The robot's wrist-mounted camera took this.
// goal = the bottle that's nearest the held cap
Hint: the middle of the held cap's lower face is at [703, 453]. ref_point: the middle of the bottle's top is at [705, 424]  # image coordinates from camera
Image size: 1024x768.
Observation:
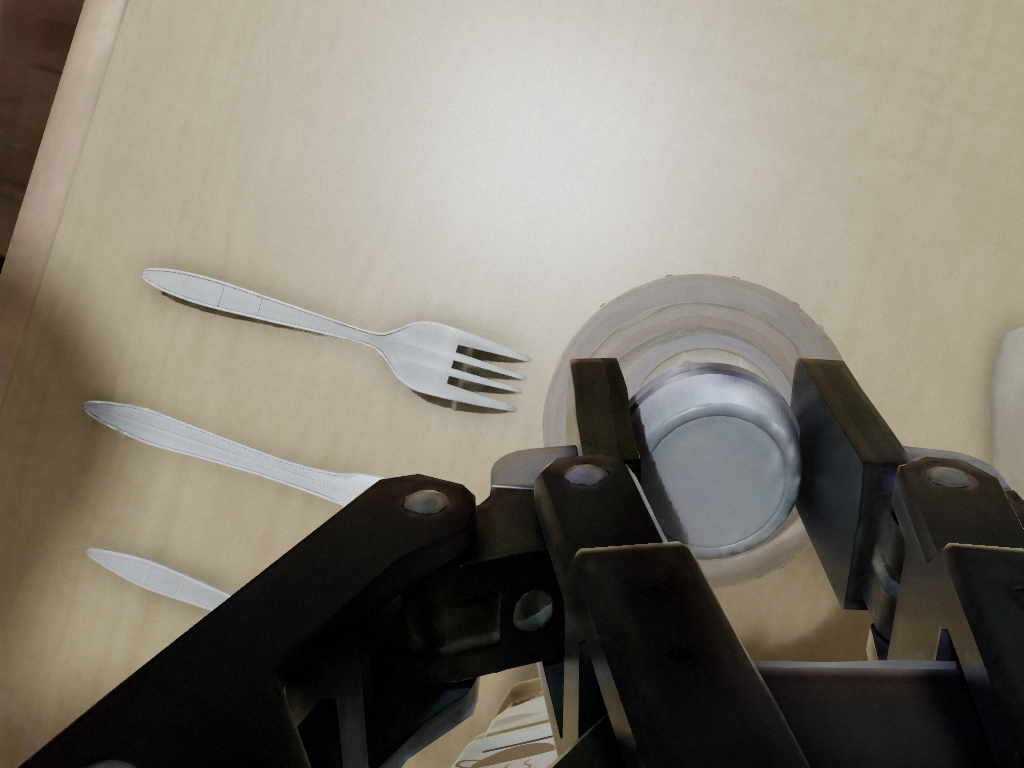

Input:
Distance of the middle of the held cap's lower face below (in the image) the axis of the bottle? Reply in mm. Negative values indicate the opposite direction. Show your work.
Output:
Leading end at [703, 453], bottle at [705, 424]
Gap along the axis ≈ 7.4 mm
Pushed straight on, it lands at [703, 452]
Its miss has a component of 28.1 px toward the bottom of the picture
Scale that way ≈ 6.13 px/mm
Offset = 28.1 / 6.13 = 4.6 mm
Answer: 4.6
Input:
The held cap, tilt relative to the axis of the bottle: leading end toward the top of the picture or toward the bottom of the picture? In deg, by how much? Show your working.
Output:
Leading end at [703, 453]
10 mm back along its center line: [713, 479]
If it were straight, that would be at [704, 453]
The difference has a component of 25.8 px toward the bottom of the picture
At about 6.8 px/mm, that's 25.8 / 6.8 = 3.8 mm
Its back end leans asin(3.8 / 10) = 22° that way, so its leading end points toward the top of the picture
Answer: Up, 22°
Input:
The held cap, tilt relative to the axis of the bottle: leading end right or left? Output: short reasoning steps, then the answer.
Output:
Leading end at [703, 453]
10 mm back along its center line: [713, 479]
If it were straight, that would be at [704, 453]
The difference has a component of 8.5 px right
At about 6.9 px/mm, that's 8.5 / 6.9 = 1.2 mm
Its back end leans asin(1.2 / 10) = 7° that way, so its leading end points left
Answer: Left
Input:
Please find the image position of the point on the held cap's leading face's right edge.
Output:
[800, 448]
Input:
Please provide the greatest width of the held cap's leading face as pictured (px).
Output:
192 px
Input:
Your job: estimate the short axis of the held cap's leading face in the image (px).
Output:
174 px
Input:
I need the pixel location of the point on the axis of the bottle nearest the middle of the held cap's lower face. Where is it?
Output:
[706, 423]
